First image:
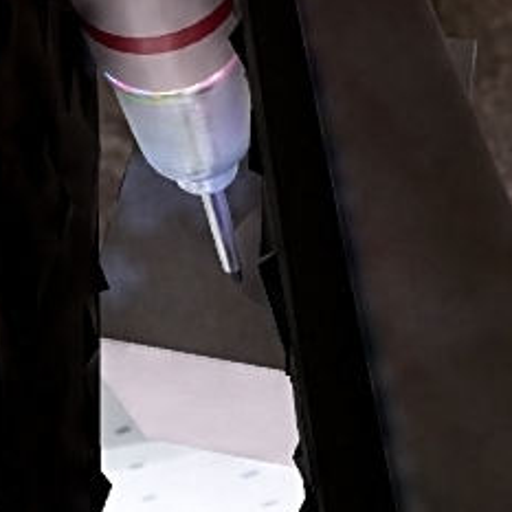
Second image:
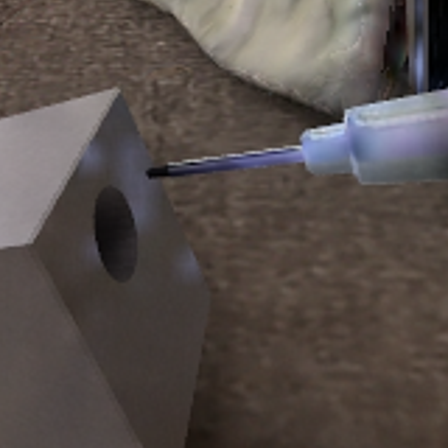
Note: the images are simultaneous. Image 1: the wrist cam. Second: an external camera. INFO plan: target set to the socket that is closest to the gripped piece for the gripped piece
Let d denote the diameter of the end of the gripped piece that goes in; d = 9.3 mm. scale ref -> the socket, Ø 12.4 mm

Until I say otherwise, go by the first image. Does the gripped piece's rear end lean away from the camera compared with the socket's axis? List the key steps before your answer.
If it were straight, the gripped piece would be seen about 21° from end-on
It's seen about 28° from end-on
Its rear end leans 28 - 21 = 7° away from the camera, so its leading end points towards the camera
So: Yes

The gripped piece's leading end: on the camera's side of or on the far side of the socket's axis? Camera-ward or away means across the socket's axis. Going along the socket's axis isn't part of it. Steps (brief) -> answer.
The first image: leading end at [236, 279], socket at [290, 253]
The second image: leading end at [146, 173], socket at [117, 233]
Let g be the gap along the axis, d the offset away from the first image's camera, and s the offset to the right in the first image
s ≈ -5.7 mm
In the first image it looks -1.9 mm out along the axis: 0.38 g + 0.92 d + 0.07 s = -1.9
In the second image it looks 4.8 mm out along the axis: 0.9 g + 0.36 d - 0.24 s = 4.8
Solving: g = 5.3 mm, d = -3.8 mm
So: Camera's side

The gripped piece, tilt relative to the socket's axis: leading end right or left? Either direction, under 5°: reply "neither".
neither
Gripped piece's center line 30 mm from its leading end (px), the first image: [184, 88]
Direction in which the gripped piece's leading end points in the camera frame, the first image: [0.09, 0.63, 0.77]
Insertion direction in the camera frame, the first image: [0.05, 0.54, 0.84]
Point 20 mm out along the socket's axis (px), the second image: [273, 212]
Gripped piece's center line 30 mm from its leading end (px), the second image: [413, 139]
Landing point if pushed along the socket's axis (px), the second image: [108, 180]
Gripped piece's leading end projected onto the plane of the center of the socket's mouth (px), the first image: [241, 299]

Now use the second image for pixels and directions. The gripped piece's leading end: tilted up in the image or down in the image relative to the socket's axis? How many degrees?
Up, 3°

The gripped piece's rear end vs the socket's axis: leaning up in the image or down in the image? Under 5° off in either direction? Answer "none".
none
